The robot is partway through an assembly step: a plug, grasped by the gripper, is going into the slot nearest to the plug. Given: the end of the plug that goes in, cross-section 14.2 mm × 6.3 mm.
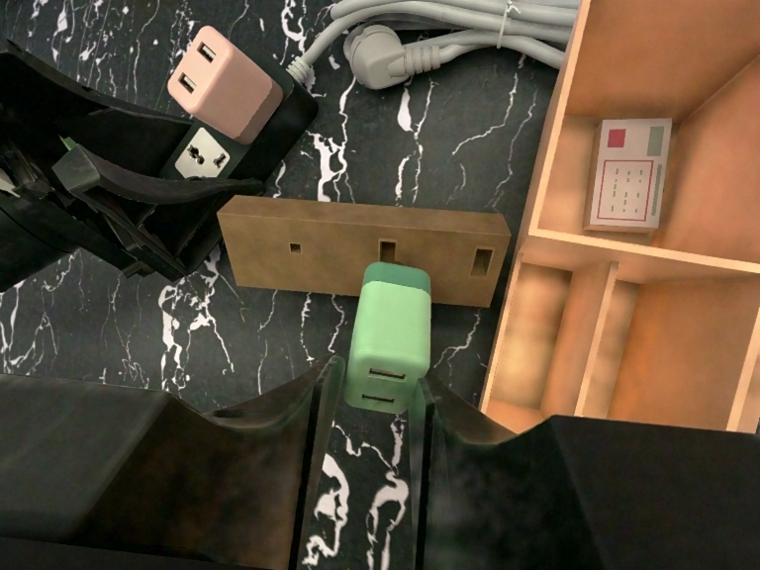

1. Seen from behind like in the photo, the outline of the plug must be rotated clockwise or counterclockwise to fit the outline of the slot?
counterclockwise

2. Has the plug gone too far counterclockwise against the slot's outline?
No

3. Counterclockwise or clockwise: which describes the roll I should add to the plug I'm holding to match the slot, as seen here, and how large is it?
Counterclockwise, 9°.

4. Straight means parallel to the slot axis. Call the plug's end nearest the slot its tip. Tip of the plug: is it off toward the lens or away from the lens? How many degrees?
Toward the lens, 7°

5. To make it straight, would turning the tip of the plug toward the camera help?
No

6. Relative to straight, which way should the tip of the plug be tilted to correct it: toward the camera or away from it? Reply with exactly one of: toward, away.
away

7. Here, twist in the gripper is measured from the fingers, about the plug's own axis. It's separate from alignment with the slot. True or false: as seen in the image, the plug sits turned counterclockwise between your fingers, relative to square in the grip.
False

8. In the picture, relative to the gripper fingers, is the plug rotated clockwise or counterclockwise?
It's rotated clockwise.

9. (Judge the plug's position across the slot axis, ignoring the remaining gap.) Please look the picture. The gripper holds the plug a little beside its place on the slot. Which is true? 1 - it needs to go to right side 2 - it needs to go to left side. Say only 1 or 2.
2

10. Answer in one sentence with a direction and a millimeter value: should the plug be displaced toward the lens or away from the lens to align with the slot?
It should be displaced 6 mm toward the lens.

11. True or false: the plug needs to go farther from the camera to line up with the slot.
False
